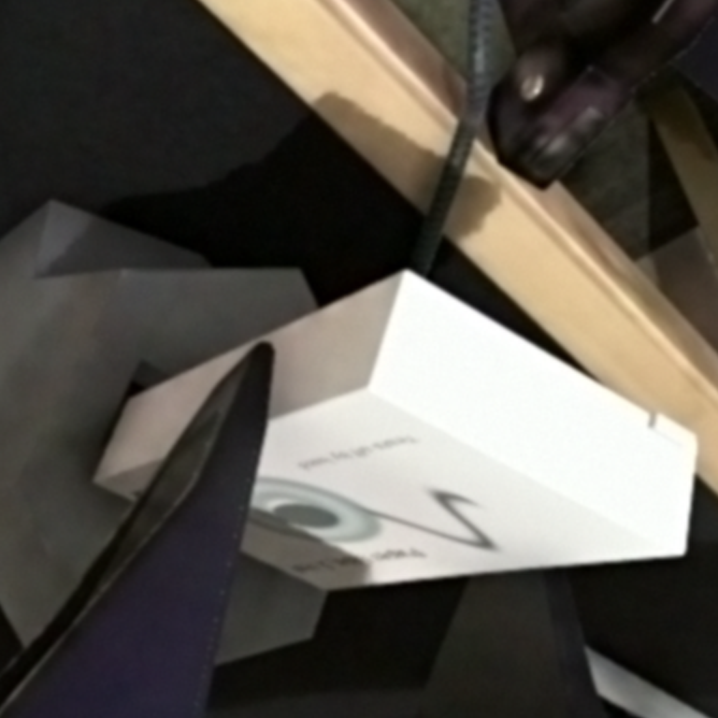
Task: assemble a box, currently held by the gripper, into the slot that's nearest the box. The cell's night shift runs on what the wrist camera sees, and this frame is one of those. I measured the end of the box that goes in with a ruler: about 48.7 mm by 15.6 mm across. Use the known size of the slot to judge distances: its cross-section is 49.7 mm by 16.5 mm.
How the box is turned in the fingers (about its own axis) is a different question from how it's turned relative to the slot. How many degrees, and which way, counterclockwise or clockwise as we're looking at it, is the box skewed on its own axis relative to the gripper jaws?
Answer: 2 degrees counterclockwise
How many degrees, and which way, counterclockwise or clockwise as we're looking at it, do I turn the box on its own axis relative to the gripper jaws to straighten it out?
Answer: 2 degrees clockwise
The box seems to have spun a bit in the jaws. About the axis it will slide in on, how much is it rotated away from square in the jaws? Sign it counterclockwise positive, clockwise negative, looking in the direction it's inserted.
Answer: 2°
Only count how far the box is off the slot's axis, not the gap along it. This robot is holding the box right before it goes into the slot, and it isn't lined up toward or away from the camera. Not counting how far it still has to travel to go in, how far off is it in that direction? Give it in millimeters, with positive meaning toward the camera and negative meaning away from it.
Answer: +3 mm
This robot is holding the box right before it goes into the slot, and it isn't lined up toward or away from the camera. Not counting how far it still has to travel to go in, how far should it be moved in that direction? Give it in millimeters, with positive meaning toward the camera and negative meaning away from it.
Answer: -3 mm
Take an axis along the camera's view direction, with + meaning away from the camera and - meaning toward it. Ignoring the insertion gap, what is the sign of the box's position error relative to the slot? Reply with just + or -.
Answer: -
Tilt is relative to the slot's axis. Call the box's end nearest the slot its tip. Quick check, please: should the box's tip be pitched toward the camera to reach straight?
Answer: Yes
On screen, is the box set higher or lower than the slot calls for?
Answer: lower
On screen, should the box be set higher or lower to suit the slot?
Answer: higher
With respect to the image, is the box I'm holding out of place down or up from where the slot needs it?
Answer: down
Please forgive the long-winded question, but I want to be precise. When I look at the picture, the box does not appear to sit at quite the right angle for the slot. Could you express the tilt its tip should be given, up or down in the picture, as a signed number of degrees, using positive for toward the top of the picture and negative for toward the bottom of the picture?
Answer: +10°
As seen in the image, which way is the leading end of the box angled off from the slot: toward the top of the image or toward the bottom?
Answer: bottom
